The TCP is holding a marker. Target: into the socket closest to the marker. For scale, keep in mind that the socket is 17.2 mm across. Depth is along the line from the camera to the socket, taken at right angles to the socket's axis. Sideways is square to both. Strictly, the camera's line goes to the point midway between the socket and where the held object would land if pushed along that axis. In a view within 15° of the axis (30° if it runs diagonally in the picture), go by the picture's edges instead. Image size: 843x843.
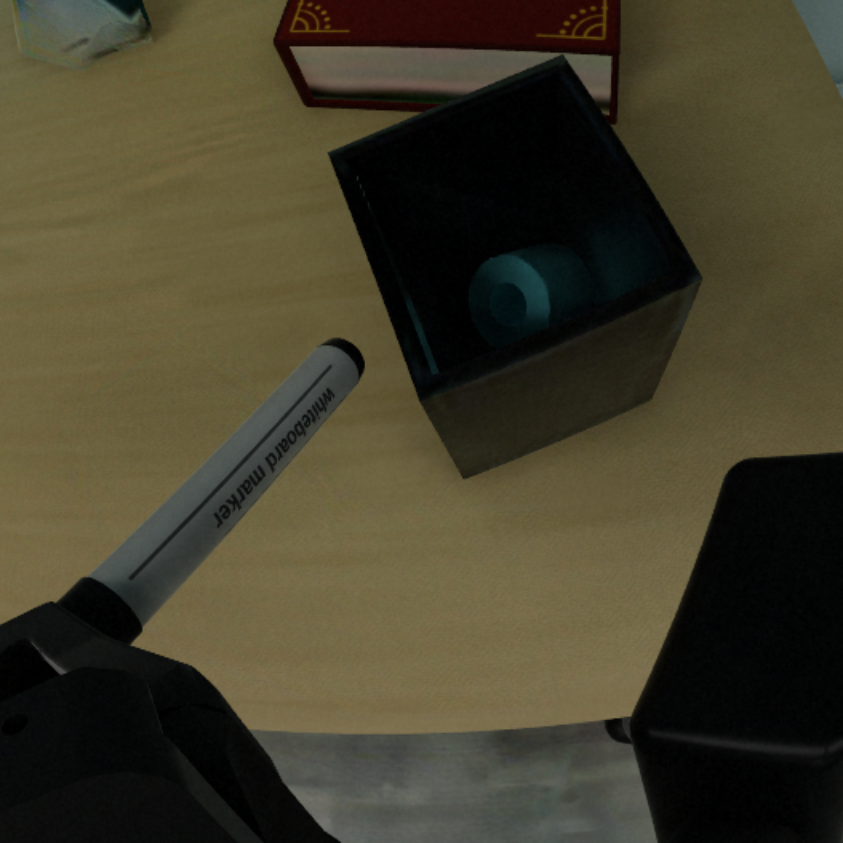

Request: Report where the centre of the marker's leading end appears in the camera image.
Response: x=344, y=356
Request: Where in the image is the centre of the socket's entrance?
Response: x=507, y=304
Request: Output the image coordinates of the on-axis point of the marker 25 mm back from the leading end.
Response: x=301, y=405
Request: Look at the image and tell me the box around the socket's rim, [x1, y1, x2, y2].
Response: [489, 282, 526, 326]
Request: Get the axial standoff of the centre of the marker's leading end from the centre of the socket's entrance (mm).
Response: 90.7
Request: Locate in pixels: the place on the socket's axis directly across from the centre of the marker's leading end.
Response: x=339, y=361
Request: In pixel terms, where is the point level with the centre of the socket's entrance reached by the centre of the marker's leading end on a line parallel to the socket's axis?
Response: x=512, y=300
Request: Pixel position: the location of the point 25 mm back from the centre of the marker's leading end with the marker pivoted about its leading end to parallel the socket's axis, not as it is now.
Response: x=279, y=377
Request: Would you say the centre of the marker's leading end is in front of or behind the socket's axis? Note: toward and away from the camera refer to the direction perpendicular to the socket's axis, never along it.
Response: in front
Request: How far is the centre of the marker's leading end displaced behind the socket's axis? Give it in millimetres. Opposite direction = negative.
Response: -2.8
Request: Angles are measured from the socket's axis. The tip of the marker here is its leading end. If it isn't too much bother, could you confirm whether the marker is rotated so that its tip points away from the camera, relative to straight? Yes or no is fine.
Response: Yes
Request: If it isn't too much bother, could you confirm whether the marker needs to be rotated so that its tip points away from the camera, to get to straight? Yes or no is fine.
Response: No
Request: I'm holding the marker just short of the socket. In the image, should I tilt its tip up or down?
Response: Down
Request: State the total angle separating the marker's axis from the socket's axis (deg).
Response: 23
